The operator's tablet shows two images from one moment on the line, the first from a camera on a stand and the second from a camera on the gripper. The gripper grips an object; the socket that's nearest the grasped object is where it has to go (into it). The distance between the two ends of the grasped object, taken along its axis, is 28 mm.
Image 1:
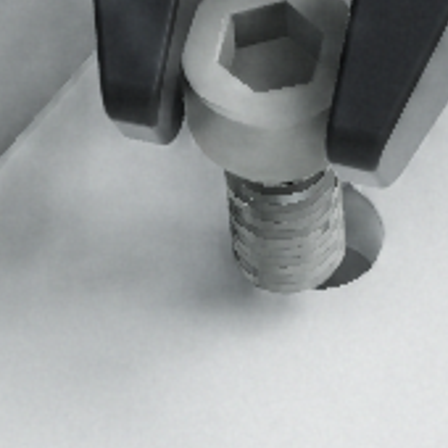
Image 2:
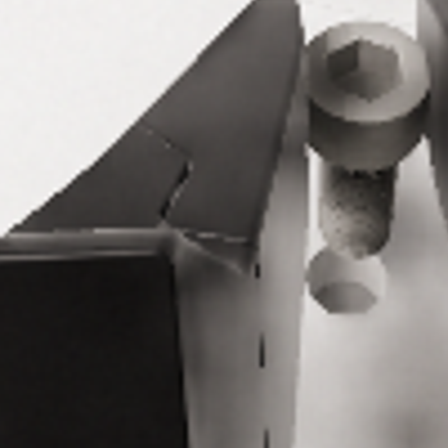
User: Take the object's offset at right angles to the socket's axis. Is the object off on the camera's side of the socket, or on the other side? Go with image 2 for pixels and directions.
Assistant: the other side
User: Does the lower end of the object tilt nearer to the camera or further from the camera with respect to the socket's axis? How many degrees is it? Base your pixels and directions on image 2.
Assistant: nearer, 0.7 deg
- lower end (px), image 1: (289, 248)
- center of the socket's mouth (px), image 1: (321, 234)
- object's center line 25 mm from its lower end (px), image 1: (273, 71)
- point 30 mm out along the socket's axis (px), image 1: (314, 19)
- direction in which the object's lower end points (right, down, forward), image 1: [0.07, 0.57, 0.82]
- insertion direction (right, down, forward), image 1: [0.05, 0.57, 0.82]
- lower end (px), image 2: (354, 226)
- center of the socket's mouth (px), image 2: (346, 277)
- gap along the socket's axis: 4 mm
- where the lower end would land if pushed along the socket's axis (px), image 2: (353, 245)
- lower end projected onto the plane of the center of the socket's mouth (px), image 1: (290, 276)
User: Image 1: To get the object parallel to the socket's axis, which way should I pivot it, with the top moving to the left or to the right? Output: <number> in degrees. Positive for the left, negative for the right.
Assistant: -1.4
